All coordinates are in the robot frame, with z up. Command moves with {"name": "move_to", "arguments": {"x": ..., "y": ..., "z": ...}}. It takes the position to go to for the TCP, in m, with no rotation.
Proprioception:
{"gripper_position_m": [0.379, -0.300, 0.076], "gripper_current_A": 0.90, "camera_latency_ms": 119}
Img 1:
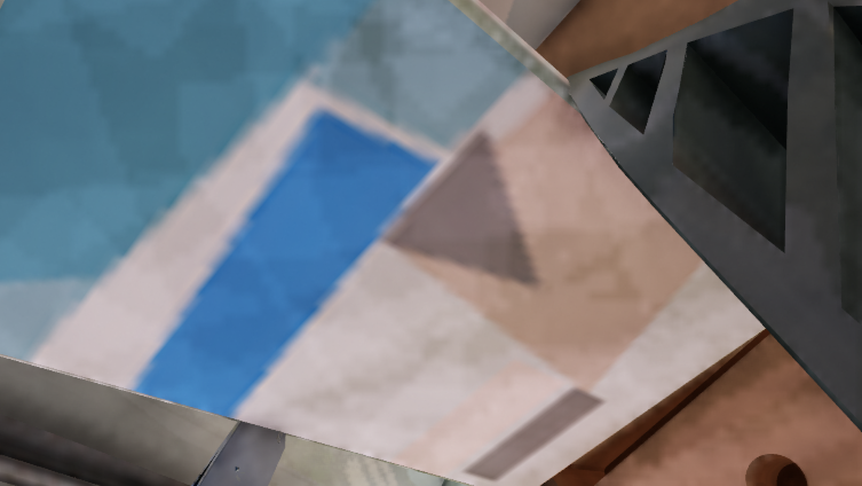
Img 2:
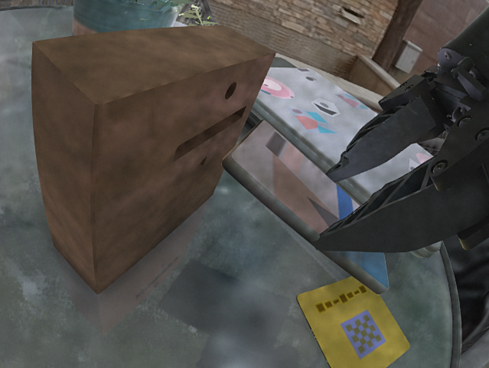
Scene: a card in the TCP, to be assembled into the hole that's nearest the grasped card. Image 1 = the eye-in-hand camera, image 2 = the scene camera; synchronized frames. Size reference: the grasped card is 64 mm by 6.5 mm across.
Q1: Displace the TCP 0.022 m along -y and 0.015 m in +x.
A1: {"name": "move_to", "arguments": {"x": 0.394, "y": -0.322, "z": 0.076}}
